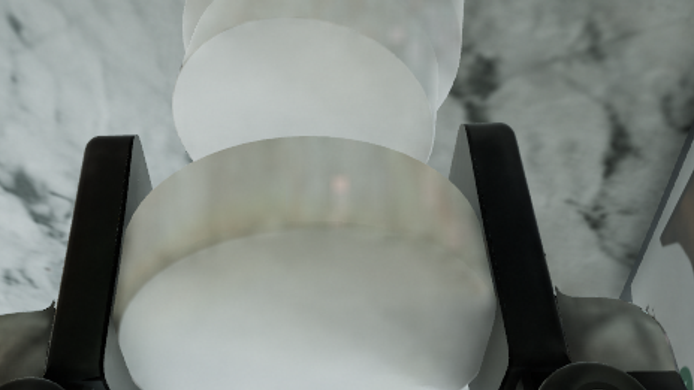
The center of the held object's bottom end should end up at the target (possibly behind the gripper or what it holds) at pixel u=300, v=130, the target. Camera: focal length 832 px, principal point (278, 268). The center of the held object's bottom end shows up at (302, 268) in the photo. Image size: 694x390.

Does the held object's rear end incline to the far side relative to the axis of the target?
No
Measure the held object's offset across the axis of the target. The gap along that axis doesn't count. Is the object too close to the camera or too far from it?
Too close
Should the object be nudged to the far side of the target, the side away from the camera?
Yes
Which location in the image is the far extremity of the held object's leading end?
(280, 363)
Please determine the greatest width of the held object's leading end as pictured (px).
361 px
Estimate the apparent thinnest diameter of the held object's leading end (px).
228 px
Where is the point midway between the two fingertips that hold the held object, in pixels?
(298, 161)
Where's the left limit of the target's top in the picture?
(170, 102)
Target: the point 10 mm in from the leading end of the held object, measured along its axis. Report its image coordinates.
(304, 331)
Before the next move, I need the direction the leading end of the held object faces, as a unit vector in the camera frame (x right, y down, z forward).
[-0.01, -0.78, 0.63]
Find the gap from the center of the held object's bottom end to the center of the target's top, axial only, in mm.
27.9 mm
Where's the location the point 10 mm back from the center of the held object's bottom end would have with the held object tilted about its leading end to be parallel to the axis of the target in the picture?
(289, 331)
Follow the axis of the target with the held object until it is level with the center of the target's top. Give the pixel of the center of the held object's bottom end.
(330, 124)
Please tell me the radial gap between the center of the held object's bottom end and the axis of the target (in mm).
4.9 mm
